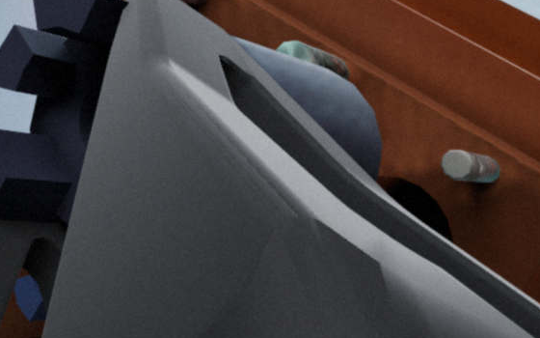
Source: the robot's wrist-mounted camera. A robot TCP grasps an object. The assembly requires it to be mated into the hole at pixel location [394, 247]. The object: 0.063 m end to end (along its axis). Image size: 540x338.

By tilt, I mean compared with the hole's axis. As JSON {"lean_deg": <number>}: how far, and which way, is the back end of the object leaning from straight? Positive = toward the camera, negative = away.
{"lean_deg": -5}
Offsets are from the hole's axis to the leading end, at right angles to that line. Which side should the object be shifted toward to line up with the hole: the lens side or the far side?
the far side
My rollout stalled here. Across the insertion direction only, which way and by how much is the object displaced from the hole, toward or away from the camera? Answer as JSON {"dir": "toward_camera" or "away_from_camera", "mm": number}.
{"dir": "toward_camera", "mm": 3}
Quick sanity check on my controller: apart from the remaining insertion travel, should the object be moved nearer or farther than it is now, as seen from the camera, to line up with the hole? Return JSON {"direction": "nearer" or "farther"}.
{"direction": "farther"}
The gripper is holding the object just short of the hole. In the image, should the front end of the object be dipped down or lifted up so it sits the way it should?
up
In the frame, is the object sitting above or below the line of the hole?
Above
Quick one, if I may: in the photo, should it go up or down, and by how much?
Down, 17 mm
